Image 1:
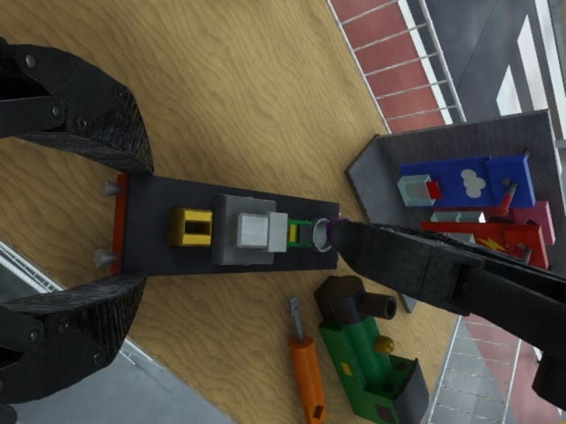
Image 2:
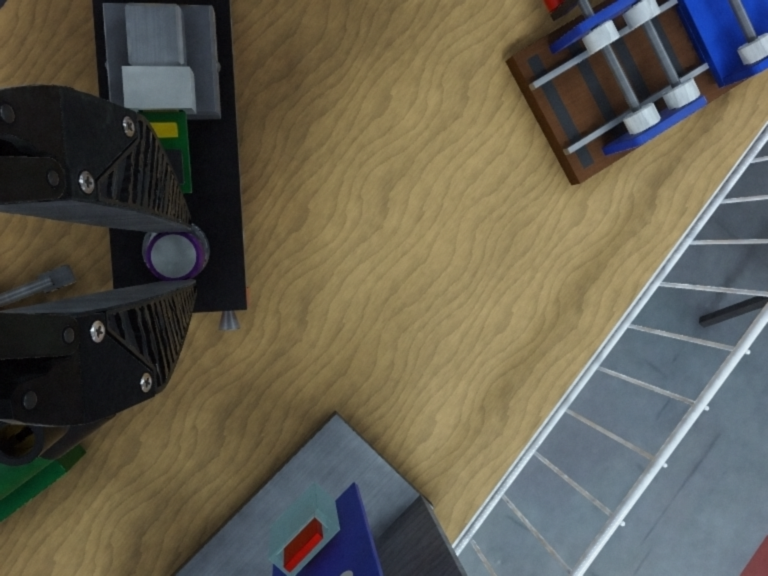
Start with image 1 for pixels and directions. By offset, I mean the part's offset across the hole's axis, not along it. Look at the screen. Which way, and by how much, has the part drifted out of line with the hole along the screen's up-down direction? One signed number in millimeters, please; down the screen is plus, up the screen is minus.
-2.5 mm

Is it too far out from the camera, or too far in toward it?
Too far out from the camera, 2.2 mm.
